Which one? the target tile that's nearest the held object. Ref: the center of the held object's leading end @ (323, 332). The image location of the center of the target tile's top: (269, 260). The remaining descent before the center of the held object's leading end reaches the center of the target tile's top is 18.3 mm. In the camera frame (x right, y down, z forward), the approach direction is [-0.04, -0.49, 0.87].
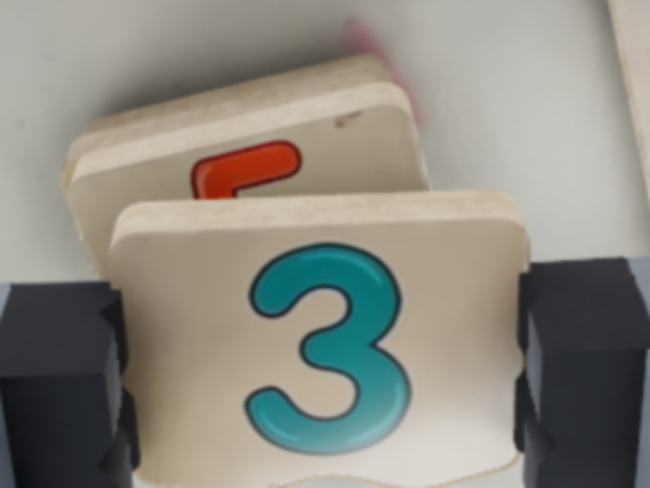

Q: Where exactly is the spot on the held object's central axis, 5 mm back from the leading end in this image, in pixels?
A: (324, 363)
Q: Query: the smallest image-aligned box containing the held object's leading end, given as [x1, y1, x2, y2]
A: [112, 187, 522, 466]
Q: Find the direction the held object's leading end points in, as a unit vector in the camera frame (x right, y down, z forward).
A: [-0.05, -0.47, 0.88]
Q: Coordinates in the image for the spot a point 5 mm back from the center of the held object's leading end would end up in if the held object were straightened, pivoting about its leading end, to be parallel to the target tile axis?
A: (323, 364)
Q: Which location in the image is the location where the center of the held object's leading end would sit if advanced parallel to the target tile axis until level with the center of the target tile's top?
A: (321, 234)
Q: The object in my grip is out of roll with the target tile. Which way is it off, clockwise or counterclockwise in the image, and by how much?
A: Clockwise, by 13°.
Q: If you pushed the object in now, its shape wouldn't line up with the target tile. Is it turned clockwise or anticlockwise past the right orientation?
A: It's turned clockwise past it.
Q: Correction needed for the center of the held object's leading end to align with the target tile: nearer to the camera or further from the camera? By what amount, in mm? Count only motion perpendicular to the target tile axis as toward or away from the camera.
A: Further, 3.2 mm
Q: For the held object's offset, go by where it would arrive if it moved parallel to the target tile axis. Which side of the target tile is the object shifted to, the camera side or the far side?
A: The camera side, 3.2 mm.
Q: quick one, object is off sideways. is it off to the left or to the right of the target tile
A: to the right
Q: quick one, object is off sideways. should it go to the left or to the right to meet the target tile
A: to the left
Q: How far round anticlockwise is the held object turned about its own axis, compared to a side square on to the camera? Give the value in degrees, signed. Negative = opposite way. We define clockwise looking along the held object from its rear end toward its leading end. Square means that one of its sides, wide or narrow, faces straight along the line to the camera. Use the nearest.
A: 0
